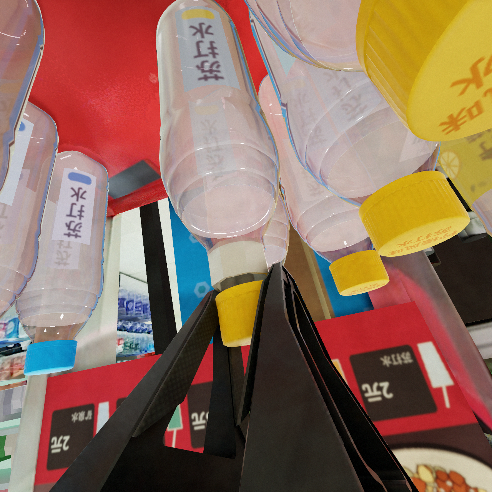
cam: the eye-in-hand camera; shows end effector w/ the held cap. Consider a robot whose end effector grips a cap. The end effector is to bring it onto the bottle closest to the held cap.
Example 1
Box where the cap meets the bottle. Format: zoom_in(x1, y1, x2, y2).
zoom_in(190, 220, 330, 360)
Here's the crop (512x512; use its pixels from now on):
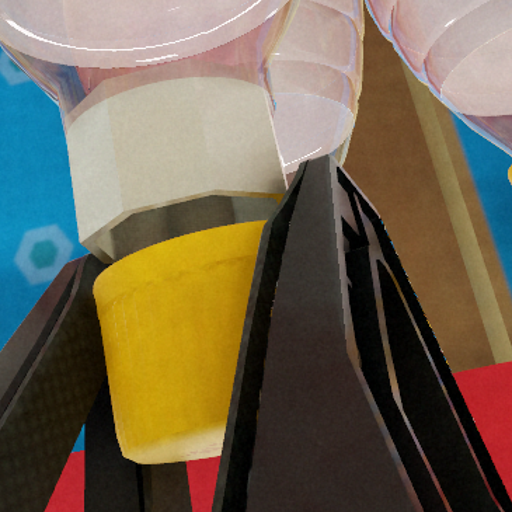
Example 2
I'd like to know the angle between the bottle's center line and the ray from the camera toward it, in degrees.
73°
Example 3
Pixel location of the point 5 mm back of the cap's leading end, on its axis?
(235, 309)
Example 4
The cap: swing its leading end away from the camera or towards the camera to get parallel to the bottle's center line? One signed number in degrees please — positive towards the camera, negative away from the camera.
1
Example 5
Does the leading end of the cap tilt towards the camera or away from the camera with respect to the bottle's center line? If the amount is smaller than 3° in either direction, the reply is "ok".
ok
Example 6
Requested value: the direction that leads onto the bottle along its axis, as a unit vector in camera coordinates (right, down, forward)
[-0.18, -0.89, 0.43]
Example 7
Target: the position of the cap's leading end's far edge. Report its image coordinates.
(231, 298)
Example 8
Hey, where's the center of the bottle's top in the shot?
(191, 230)
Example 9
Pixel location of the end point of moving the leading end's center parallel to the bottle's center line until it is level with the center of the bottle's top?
(219, 231)
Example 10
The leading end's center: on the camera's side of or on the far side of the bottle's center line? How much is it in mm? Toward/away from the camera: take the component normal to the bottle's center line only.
far side, 2.5 mm
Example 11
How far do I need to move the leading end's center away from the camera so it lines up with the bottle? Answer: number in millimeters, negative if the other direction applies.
-2.5
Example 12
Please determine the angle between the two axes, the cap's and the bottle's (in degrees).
1°
